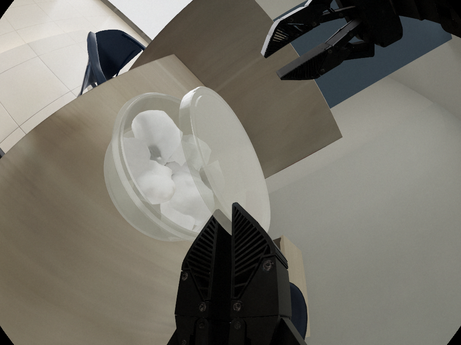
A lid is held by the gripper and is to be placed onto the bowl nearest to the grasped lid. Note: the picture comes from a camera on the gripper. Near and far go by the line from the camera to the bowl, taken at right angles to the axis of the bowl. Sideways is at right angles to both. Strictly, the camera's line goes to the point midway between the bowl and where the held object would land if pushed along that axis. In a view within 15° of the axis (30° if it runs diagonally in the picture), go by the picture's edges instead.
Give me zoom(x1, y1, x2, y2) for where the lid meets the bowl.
zoom(90, 60, 350, 320)
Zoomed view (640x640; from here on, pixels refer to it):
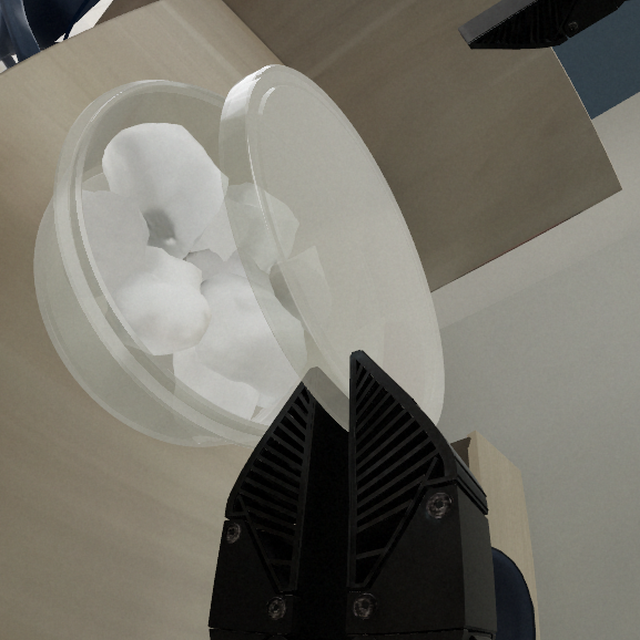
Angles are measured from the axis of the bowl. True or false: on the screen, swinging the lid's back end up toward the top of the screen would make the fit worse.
False
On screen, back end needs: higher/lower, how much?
Higher, 9°
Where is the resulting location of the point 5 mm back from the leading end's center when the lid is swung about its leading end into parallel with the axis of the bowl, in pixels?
x=358, y=244
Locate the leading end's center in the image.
x=349, y=250
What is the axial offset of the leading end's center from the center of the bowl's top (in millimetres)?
15
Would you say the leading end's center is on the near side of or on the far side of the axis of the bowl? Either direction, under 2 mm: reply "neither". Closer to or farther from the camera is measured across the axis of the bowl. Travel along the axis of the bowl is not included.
far side
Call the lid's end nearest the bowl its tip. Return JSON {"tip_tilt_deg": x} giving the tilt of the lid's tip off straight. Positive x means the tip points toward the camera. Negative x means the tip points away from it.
{"tip_tilt_deg": 6}
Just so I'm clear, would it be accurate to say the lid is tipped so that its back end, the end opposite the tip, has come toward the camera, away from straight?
No
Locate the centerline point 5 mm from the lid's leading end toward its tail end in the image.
x=360, y=246
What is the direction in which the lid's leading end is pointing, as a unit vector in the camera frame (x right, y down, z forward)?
[-0.87, 0.35, 0.35]
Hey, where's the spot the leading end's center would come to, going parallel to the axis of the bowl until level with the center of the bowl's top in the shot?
x=320, y=268
